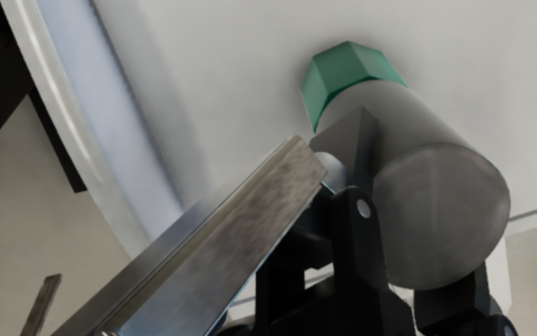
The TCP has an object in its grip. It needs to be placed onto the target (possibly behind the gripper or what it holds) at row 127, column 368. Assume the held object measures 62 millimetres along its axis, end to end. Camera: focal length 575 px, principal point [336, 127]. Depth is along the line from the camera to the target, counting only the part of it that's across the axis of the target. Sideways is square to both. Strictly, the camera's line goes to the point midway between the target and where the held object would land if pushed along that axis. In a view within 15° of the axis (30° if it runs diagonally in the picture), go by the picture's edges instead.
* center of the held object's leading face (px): [373, 136]
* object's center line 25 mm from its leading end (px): [392, 164]
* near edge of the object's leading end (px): [347, 86]
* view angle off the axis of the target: 30 degrees
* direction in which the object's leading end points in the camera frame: [-0.19, -0.35, 0.92]
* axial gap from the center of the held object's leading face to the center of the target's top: 2.8 mm
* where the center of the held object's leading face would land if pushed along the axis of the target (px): [371, 132]
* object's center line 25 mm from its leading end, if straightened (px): [391, 171]
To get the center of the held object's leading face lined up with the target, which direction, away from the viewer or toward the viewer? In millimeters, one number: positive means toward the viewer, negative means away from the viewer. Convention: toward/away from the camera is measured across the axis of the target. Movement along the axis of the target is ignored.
2.6
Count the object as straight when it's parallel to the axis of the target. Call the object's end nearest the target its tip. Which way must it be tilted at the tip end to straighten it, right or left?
right
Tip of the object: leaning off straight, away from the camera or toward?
Away
